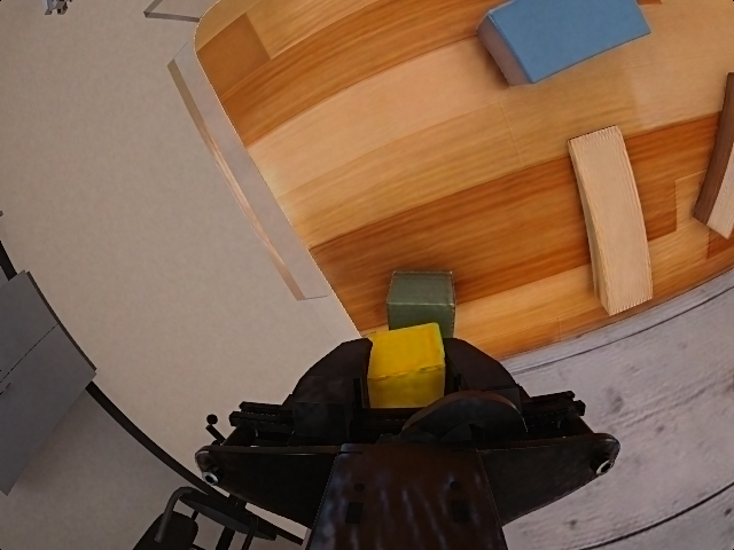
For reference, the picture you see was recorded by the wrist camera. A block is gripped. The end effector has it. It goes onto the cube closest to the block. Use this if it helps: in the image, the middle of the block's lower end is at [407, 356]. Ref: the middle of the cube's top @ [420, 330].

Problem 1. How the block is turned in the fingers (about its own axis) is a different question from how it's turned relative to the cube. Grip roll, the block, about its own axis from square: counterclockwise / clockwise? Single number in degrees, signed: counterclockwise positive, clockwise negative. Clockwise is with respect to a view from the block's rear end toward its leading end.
9
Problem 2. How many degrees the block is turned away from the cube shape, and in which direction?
9° counterclockwise
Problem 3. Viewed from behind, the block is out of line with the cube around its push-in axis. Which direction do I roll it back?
Clockwise
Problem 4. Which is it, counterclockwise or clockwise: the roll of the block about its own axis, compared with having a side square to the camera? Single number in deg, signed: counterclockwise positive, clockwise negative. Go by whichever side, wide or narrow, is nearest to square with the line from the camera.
8
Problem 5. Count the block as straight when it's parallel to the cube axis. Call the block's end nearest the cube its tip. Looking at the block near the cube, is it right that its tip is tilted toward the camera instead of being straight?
No
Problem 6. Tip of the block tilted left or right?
Left
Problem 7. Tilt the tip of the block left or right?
Right
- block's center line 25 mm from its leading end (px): [409, 397]
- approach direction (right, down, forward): [0.17, -0.51, 0.84]
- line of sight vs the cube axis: 41°
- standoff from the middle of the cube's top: 0.0160 m
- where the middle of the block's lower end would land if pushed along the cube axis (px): [410, 331]
